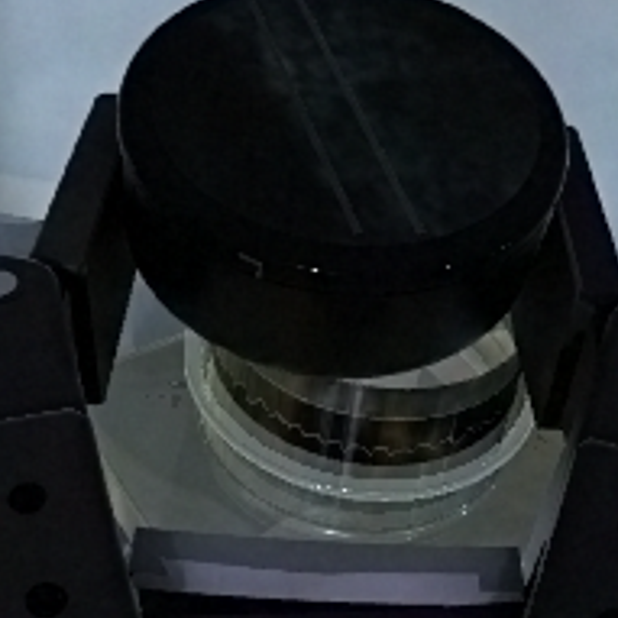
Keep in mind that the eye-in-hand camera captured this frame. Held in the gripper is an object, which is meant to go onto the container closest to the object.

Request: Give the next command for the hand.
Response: Tilt the object's back end 11 degrees away from the camera, pivoting on its bottom. Move the object 0.84 cm right and 0.41 cm away from the camera. Then slide it straight on.
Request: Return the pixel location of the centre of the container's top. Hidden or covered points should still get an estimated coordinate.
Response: (381, 273)
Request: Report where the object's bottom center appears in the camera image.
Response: (330, 208)
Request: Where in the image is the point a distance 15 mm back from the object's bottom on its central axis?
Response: (343, 124)
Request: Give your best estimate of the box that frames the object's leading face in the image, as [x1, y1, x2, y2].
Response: [124, 77, 530, 382]
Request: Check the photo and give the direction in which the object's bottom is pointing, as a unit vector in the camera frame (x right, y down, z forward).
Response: [-0.14, 0.69, 0.71]
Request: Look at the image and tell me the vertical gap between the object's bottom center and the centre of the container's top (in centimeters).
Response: 1.27 cm
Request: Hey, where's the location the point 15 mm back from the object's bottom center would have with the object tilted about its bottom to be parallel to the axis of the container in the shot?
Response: (345, 110)
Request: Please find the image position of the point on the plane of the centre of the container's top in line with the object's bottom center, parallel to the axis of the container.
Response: (320, 281)
